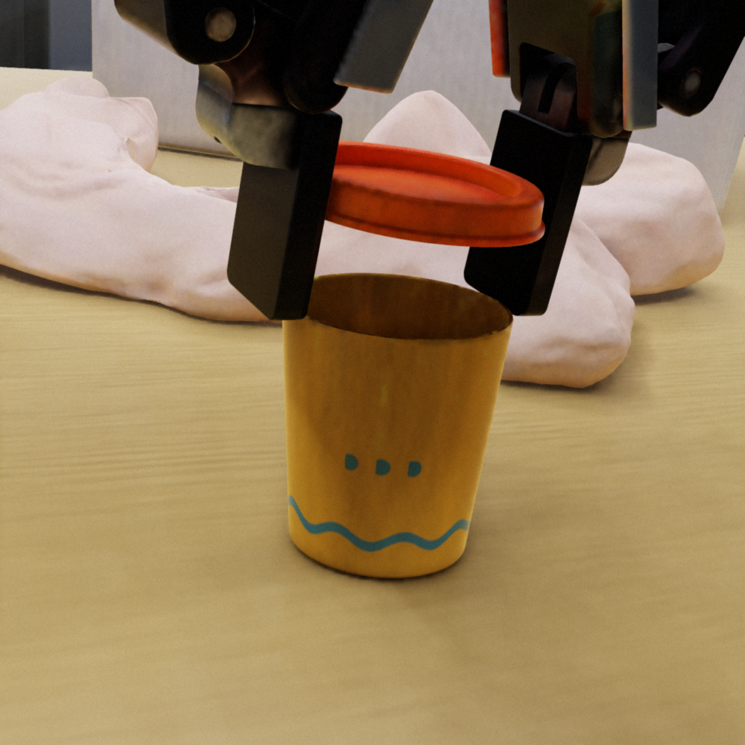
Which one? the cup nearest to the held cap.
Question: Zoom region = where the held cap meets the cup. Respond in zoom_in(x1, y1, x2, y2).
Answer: zoom_in(130, 0, 580, 450)
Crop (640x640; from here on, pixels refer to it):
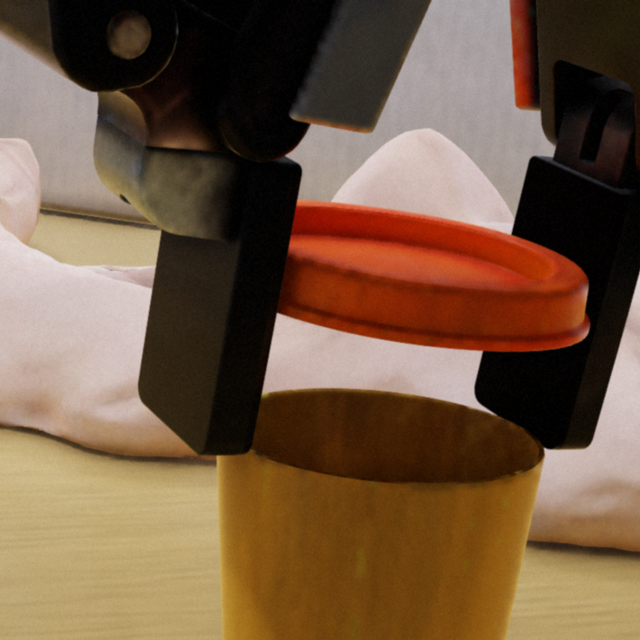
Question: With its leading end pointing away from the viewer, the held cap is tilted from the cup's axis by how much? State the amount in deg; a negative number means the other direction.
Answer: 1.4
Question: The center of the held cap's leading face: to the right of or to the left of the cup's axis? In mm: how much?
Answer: 0 mm
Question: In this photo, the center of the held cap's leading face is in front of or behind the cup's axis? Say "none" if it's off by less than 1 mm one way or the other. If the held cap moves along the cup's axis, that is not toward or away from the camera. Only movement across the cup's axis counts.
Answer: none
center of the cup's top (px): (381,432)
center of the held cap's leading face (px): (394,297)
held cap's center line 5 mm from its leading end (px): (400,261)
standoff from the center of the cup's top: 19 mm
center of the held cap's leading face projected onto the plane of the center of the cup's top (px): (380,431)
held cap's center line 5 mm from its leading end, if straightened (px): (398,261)
